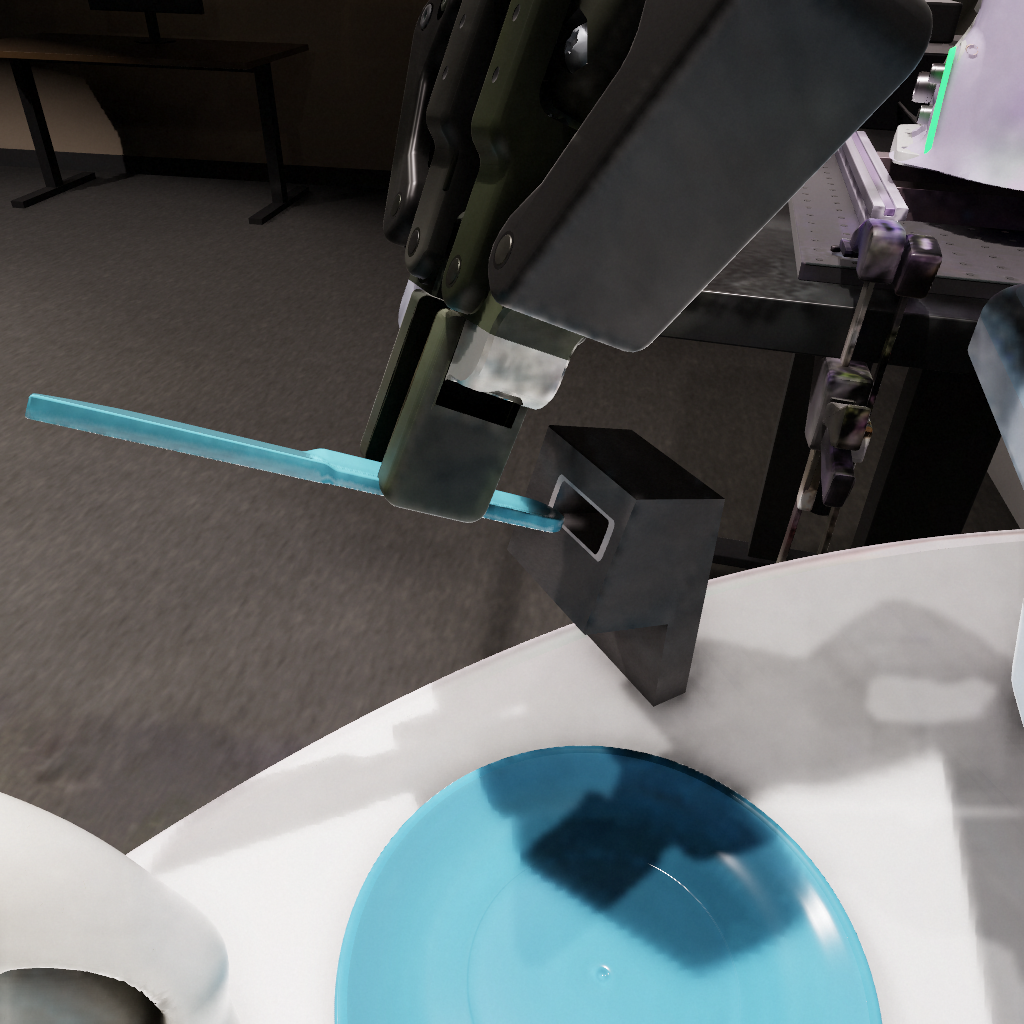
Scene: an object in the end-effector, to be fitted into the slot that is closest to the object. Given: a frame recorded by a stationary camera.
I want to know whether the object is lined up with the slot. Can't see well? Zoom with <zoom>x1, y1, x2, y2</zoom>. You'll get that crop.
<zoom>460, 430, 670, 640</zoom>
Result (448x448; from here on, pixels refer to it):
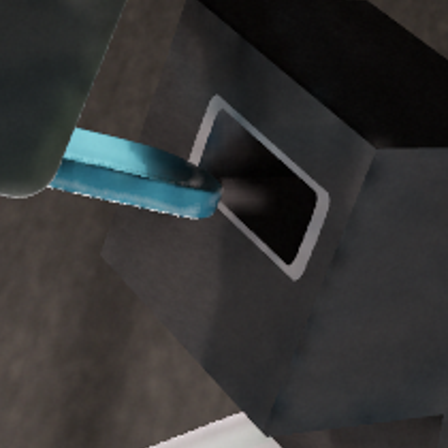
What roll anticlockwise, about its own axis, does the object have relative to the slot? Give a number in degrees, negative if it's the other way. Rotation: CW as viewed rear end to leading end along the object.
7
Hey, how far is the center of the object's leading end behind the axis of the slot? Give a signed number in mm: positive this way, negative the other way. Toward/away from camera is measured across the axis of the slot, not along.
2
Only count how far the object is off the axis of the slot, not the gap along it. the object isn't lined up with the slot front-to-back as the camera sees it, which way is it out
back, away from the camera
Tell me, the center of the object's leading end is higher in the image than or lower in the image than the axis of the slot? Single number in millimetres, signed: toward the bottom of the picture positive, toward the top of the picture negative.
0
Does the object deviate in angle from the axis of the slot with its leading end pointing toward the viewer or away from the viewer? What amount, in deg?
Toward, 4 degrees
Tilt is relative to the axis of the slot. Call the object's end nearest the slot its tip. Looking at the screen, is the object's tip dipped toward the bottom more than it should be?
Yes
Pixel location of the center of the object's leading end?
[211, 190]
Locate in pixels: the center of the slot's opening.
[254, 185]
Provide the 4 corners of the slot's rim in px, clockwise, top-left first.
[219, 105], [320, 195], [291, 270], [194, 176]
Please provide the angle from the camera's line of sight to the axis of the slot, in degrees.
50 degrees
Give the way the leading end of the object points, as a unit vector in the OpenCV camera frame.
[0.85, 0.19, 0.50]
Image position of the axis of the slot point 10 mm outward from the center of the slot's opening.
[178, 187]
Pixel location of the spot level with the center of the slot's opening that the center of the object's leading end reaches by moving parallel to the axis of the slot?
[245, 189]
